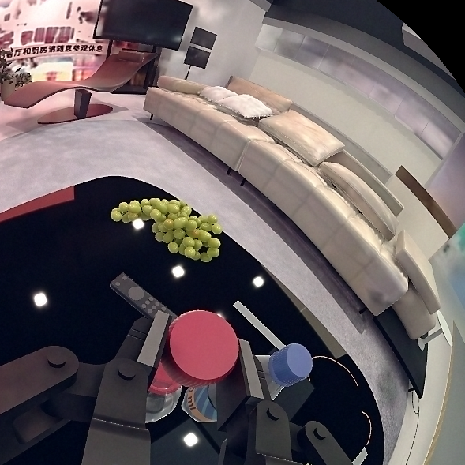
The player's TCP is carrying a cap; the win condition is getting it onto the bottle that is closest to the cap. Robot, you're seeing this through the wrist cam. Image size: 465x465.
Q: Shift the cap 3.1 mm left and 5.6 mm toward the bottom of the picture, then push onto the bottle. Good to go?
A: No. That move goes the wrong way. Swing the cap's upper end 3° right and 5° toward the top of the picture, pivoting on its bottom. Shift the cap 3.1 mm left and 5.6 mm toward the top of the picture. Then guide it straight on.
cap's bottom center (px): [194, 353]
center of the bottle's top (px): [168, 363]
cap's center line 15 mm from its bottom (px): [204, 344]
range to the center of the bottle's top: 13.9 cm
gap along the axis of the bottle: 36.7 mm
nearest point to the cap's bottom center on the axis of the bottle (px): [187, 341]
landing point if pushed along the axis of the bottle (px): [173, 373]
